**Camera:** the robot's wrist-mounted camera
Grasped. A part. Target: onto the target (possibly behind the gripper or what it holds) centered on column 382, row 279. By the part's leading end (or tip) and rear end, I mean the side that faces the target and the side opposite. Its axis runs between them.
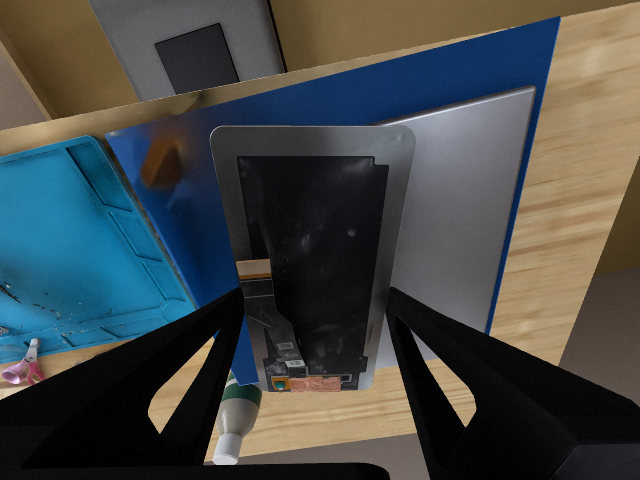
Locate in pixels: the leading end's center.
(315, 298)
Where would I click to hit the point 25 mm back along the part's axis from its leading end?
(315, 339)
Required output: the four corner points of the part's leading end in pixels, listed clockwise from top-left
(208, 125), (417, 125), (370, 387), (261, 389)
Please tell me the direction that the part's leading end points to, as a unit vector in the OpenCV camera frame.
[-0.02, -0.45, 0.89]
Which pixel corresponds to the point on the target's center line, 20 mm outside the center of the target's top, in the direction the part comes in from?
(392, 300)
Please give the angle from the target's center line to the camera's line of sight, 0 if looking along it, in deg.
39.2°
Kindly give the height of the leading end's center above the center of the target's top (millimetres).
28 mm
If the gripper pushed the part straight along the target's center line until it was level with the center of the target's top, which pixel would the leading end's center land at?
(315, 268)
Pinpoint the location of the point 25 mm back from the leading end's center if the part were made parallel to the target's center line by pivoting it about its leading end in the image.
(316, 338)
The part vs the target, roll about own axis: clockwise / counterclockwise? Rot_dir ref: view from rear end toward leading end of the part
clockwise
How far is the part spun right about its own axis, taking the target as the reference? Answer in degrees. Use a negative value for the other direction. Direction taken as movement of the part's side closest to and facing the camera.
9.9
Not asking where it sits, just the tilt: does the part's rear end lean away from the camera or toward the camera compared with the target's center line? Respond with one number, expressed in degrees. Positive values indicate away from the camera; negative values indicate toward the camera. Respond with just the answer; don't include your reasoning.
1.2
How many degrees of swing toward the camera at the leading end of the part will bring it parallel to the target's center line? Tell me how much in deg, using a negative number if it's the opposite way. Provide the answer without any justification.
-1.2
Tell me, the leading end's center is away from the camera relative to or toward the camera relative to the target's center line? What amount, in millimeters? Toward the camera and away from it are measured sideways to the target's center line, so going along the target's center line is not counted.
toward, 21 mm
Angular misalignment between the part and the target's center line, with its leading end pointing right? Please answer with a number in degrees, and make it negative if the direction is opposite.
1.0
